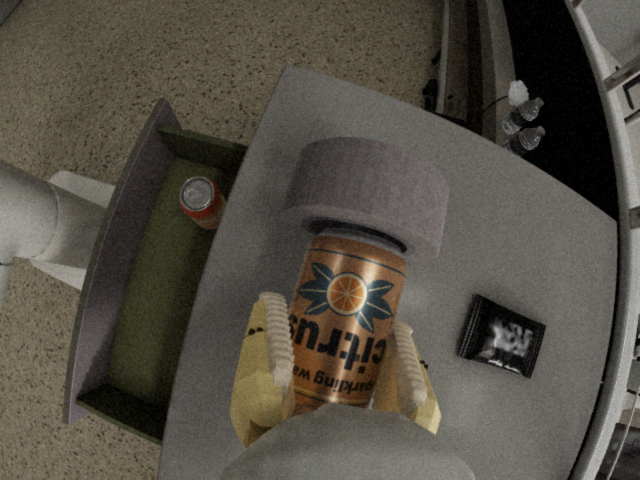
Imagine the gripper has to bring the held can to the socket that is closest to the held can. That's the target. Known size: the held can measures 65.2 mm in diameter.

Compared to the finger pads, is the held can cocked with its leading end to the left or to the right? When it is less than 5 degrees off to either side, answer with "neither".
neither

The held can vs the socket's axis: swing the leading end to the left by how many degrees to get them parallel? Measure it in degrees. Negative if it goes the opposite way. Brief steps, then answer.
Leading end at (361, 241)
50 mm back along its center line: (341, 317)
If it were straight, that would be at (341, 318)
The difference has a component of 0.6 px to the left
At about 1.61 px/mm, that's 0.6 / 1.61 = 0.4 mm
Its tail end leans asin(0.4 / 50) = 0° that way
Answer: 0

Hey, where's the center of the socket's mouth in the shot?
(357, 239)

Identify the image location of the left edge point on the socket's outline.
(309, 226)

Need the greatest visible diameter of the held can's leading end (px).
83 px

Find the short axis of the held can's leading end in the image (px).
19 px

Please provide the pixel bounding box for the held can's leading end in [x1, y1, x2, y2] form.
[321, 226, 402, 254]

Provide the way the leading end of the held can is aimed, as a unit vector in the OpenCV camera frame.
[0.27, -0.94, 0.19]

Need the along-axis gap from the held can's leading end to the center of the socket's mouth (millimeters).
2.1 mm

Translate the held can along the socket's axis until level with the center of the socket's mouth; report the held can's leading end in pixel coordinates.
(362, 238)
